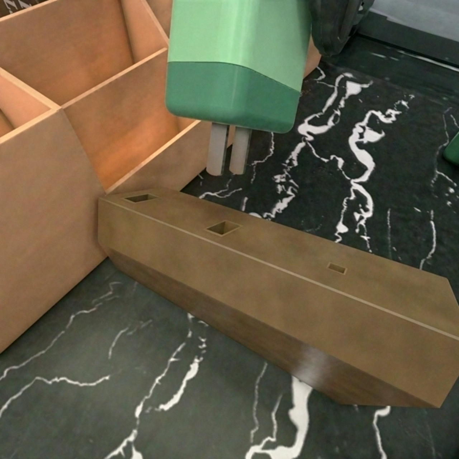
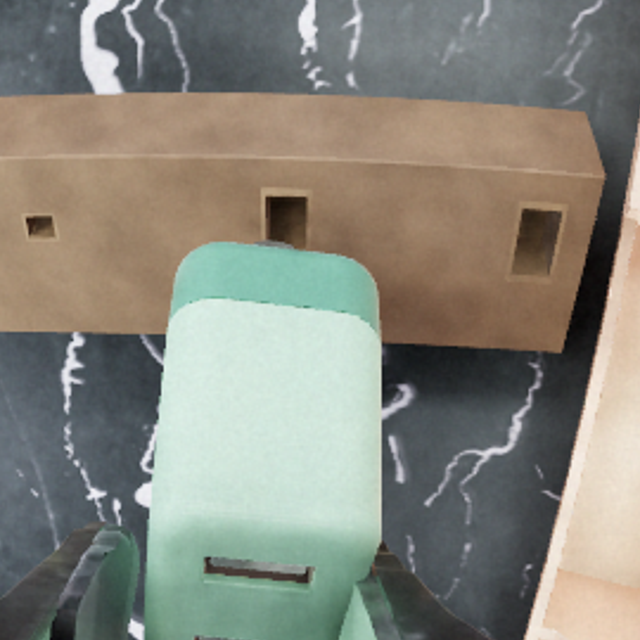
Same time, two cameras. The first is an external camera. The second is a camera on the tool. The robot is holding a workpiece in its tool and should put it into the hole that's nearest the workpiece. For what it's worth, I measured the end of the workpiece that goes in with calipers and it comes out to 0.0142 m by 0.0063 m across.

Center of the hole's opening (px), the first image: (223, 227)
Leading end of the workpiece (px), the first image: (225, 174)
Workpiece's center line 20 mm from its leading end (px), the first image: (234, 112)
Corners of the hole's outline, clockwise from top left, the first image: (205, 229), (225, 221), (240, 226), (221, 235)
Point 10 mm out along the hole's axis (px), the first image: (228, 203)
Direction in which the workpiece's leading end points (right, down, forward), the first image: [-0.15, 0.93, 0.33]
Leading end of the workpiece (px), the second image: (268, 275)
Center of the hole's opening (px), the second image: (286, 230)
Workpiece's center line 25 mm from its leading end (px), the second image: (262, 392)
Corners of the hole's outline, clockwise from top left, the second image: (265, 195), (307, 196), (306, 263), (266, 262)
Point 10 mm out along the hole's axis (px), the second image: (283, 266)
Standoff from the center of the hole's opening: 22.2 mm
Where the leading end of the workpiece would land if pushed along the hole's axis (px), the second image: (276, 191)
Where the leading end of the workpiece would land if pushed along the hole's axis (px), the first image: (216, 234)
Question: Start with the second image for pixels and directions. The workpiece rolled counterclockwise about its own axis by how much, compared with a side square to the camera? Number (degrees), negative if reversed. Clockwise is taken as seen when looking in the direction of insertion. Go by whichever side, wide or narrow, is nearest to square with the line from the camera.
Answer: -5
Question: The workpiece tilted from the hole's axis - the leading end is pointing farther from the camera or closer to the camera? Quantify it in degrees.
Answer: 0°
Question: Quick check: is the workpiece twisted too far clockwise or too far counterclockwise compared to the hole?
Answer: clockwise
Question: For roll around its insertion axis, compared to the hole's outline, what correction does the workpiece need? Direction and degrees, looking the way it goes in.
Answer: Counterclockwise 8°
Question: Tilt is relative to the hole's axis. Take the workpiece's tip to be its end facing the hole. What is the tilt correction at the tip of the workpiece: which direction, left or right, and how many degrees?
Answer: Right, 2°
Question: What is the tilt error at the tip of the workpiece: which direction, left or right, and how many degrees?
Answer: Left, 2°
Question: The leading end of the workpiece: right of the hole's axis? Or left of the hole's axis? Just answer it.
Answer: Left
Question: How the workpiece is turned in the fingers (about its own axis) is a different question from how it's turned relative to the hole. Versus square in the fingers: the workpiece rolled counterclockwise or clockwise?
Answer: Clockwise
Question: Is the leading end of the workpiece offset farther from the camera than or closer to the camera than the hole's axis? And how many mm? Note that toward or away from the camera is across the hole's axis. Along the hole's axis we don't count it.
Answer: 8.4 mm closer
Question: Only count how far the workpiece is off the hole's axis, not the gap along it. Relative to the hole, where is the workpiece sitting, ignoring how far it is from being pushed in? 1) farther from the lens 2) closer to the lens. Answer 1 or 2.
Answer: 2
